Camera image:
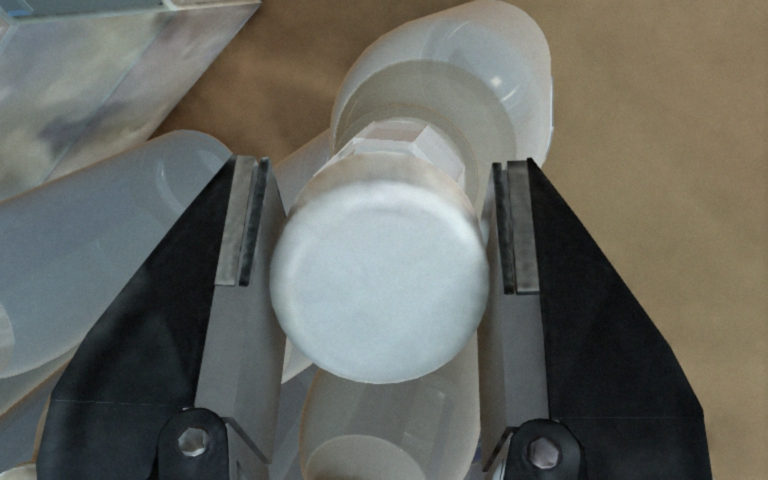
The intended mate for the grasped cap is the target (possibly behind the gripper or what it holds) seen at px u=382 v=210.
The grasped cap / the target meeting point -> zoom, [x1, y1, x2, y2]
[200, 10, 570, 380]
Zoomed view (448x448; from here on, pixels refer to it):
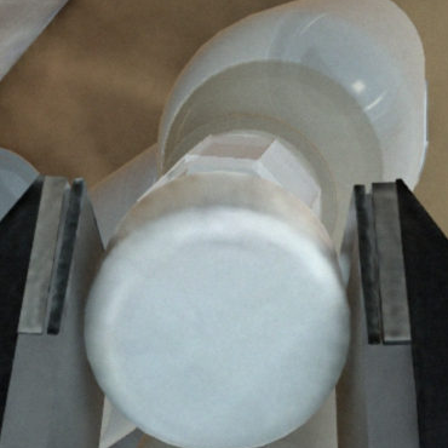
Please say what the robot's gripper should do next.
Swing the grasped cap's rear end 11° left, pivoting on its leading end. Move the grasped cap 2.1 mm left and 3.1 mm up in the image. Then slide it straight on.
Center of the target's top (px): (220, 242)
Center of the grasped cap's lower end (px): (220, 286)
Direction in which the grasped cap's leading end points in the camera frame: [0.03, -0.35, 0.94]
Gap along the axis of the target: 8.9 mm
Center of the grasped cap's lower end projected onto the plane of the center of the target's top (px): (234, 263)
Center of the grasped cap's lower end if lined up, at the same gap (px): (205, 263)
